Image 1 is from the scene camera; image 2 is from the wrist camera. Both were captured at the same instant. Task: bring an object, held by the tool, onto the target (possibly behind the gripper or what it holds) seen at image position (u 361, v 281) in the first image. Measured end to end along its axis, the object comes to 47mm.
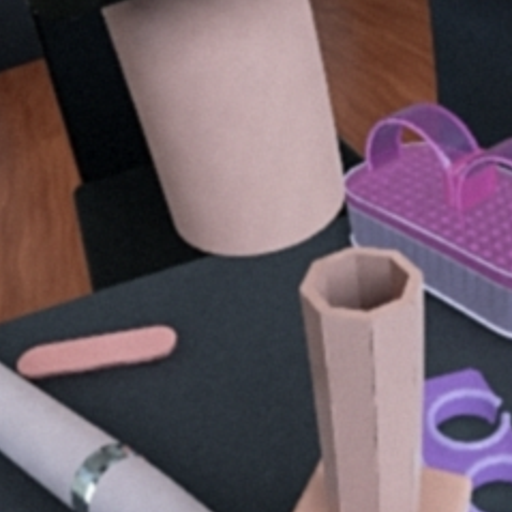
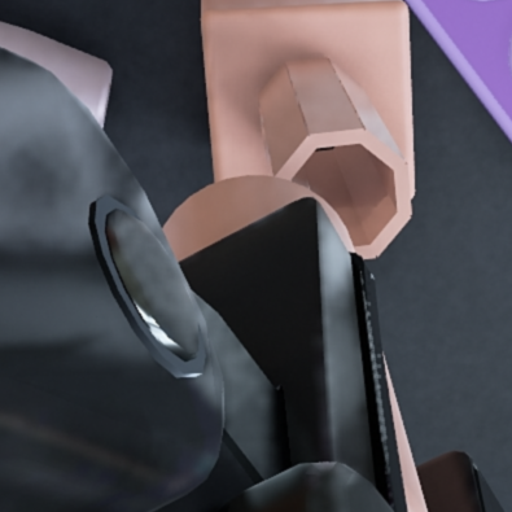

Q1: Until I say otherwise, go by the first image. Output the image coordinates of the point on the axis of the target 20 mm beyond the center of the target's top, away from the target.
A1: (342, 111)
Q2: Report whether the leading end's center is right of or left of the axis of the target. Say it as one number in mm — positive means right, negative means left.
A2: -9.6
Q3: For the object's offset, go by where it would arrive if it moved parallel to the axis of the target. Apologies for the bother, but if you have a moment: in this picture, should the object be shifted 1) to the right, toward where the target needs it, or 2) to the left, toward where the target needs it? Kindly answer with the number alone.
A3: 1
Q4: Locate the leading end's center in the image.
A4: (258, 198)
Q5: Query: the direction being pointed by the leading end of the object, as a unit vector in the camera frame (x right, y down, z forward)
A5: [0.30, 0.65, 0.69]
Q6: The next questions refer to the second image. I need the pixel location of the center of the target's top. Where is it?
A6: (343, 197)
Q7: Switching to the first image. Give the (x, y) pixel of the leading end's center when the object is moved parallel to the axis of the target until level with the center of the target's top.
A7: (274, 287)
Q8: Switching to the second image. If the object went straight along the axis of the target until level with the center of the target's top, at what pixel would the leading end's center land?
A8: (250, 236)
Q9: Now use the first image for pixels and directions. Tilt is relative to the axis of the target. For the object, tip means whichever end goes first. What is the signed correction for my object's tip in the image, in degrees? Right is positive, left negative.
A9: -2°
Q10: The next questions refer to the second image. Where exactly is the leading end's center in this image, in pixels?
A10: (254, 271)
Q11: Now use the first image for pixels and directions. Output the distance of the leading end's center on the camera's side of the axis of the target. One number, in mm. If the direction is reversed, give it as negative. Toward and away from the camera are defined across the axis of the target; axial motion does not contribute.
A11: -0.9
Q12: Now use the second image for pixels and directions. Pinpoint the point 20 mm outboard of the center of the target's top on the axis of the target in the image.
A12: (365, 256)
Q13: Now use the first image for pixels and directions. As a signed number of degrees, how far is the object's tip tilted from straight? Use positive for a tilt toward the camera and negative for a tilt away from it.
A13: -6°
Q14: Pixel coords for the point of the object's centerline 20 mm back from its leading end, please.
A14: (210, 19)
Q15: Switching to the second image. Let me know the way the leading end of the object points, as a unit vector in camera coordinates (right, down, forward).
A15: [-0.16, -0.43, 0.89]
